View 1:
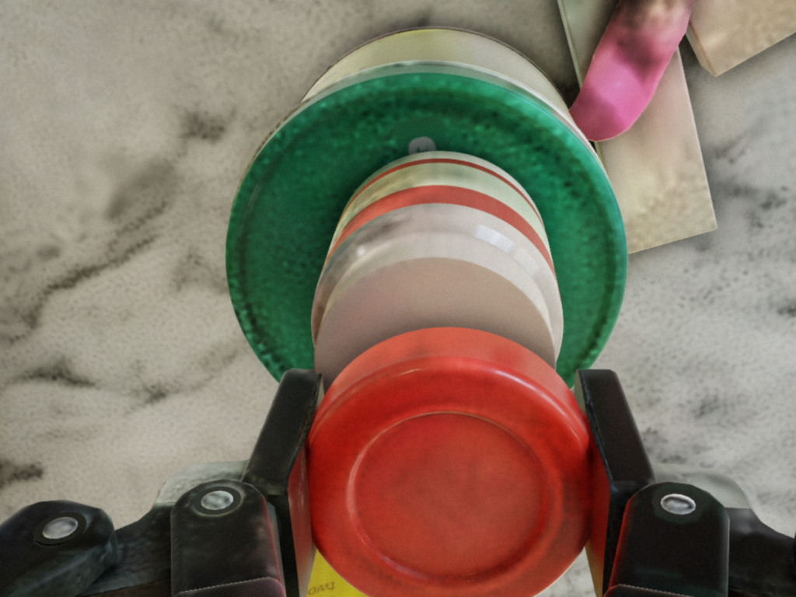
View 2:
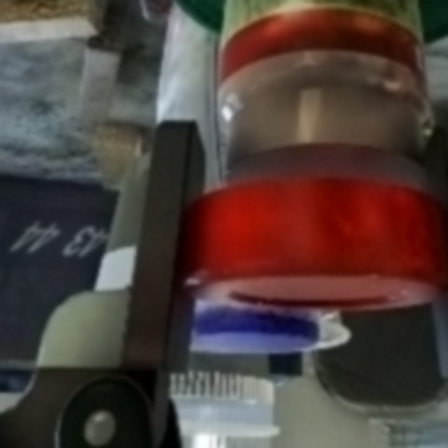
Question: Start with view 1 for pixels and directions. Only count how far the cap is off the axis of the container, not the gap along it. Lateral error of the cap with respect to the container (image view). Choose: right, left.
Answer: Right
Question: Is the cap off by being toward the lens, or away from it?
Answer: Away from the lens, 10 mm.
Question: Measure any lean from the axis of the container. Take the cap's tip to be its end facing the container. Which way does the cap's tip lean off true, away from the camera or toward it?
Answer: Away
